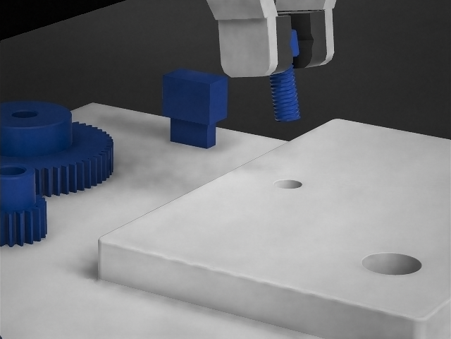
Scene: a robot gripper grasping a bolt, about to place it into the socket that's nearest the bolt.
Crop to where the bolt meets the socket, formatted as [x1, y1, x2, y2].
[220, 50, 380, 210]
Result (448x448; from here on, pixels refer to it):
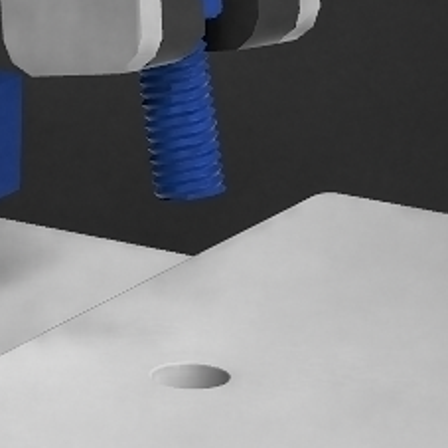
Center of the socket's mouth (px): (190, 375)
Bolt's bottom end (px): (190, 193)
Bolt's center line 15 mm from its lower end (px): (172, 63)
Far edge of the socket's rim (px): (190, 362)
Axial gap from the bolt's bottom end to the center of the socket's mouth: 0.0217 m
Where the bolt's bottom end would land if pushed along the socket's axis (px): (184, 374)

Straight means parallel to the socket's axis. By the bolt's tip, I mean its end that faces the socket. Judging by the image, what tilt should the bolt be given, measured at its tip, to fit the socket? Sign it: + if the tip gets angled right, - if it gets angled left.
-10°

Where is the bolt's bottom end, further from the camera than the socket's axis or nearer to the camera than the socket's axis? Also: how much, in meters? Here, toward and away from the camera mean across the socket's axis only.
Further, 0.0001 m

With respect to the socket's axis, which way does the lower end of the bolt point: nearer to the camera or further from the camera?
Nearer

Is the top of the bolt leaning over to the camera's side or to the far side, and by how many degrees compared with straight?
To the far side, 7 degrees.
